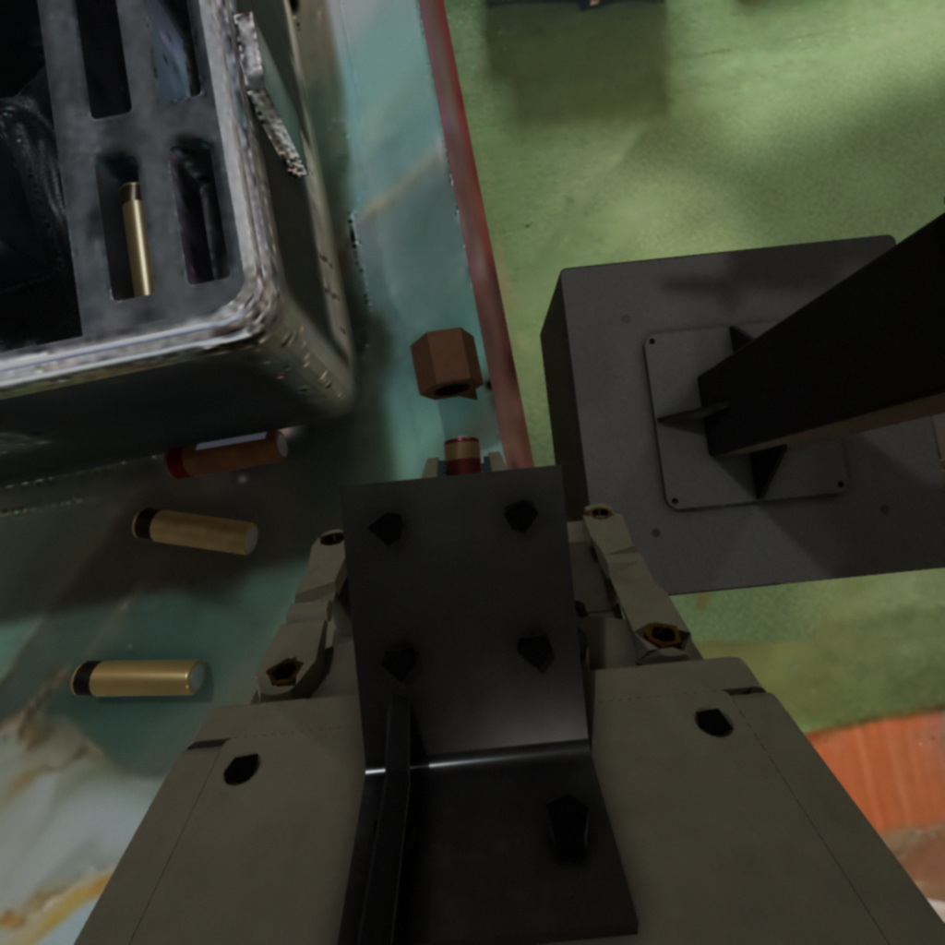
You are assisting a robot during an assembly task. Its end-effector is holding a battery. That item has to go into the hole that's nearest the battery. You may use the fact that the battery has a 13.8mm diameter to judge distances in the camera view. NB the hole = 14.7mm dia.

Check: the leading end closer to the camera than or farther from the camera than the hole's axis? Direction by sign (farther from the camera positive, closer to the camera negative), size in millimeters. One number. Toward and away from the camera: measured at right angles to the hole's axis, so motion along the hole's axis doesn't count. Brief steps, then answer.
Leading end at [460, 436], hole at [451, 389]
Gap along the axis ≈ 20.0 mm
Pushed straight in, it lands at [451, 387]
Its miss has a component of 2.2 px closer to the camera
Scale that way ≈ 0.7 px/mm
Offset = 2.2 / 0.7 = 3.1 mm
=> -3.1
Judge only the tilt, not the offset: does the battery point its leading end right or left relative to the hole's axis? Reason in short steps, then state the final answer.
Leading end at [460, 436]
10 mm back along its center line: [463, 461]
If it were straight, that would be at [465, 461]
The difference has a component of 2.6 px left
At about 2.56 px/mm, that's 2.6 / 2.56 = 1.0 mm
Its tail end leans asin(1.0 / 10) = 6° that way, so its leading end points right
=> right
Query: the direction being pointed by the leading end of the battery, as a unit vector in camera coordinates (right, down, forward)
[-0.09, -0.99, 0.09]
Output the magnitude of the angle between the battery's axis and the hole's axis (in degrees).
6°
